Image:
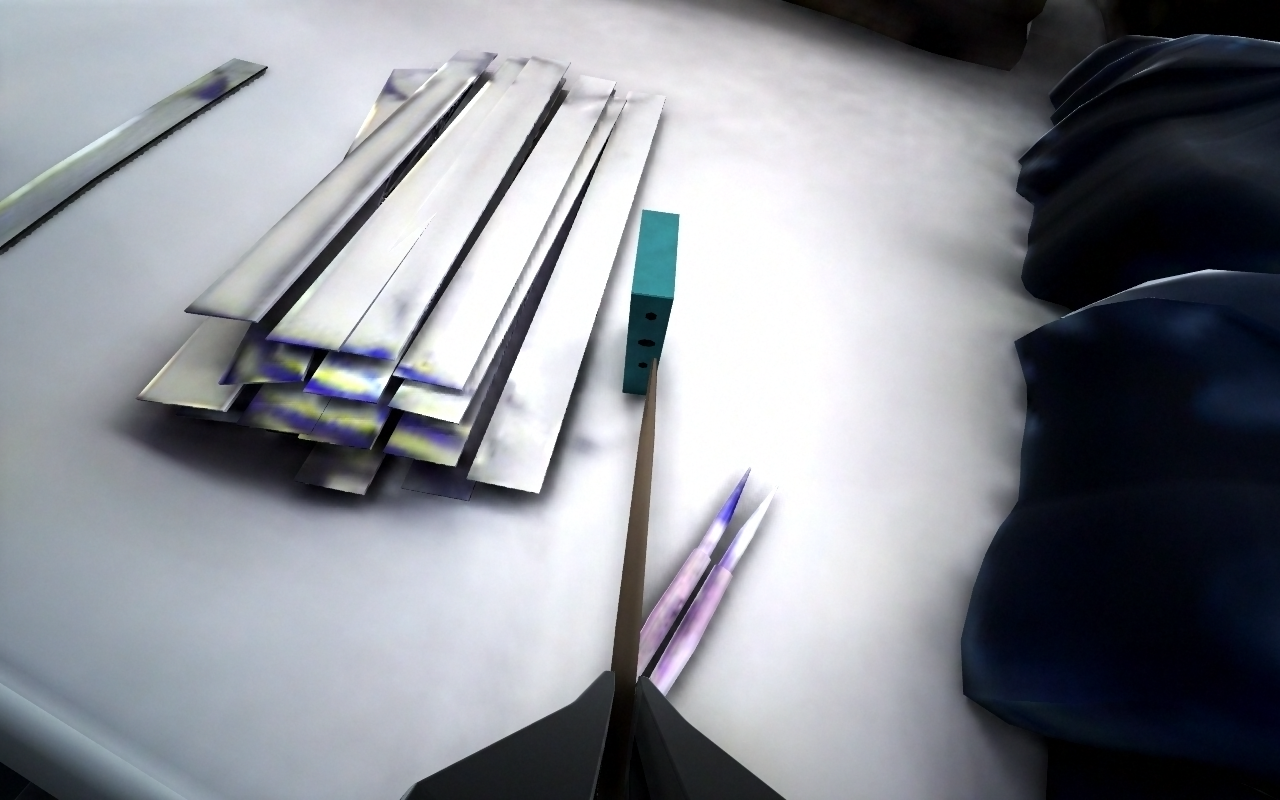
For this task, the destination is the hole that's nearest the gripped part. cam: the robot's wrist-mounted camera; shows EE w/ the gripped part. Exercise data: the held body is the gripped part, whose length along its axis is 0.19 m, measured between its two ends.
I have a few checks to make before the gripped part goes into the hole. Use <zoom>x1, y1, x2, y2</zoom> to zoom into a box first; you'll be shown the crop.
<zoom>600, 320, 700, 420</zoom>
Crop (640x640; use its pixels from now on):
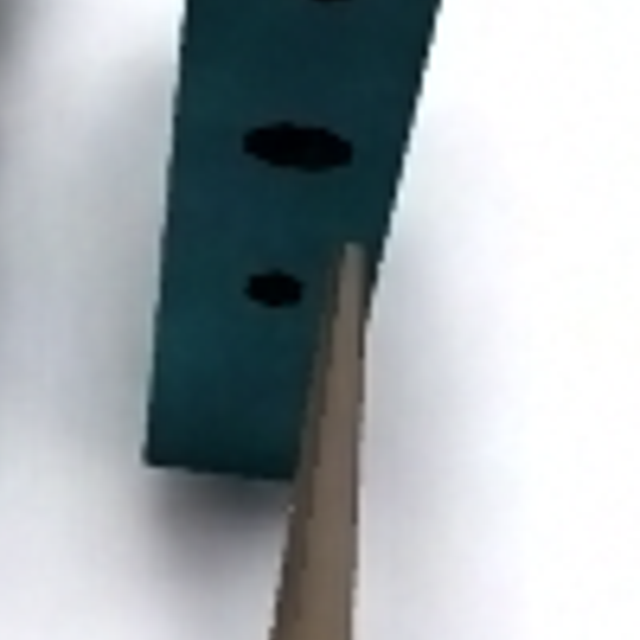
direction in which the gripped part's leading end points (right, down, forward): [0.10, -0.88, 0.47]
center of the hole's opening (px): (298, 147)
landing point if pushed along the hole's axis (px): (355, 185)

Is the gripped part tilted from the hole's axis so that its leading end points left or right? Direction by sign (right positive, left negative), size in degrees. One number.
0.5
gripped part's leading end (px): (349, 255)

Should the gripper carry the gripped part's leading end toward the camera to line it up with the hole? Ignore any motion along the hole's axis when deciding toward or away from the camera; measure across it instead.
yes

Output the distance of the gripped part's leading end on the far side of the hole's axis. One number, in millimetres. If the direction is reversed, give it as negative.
3
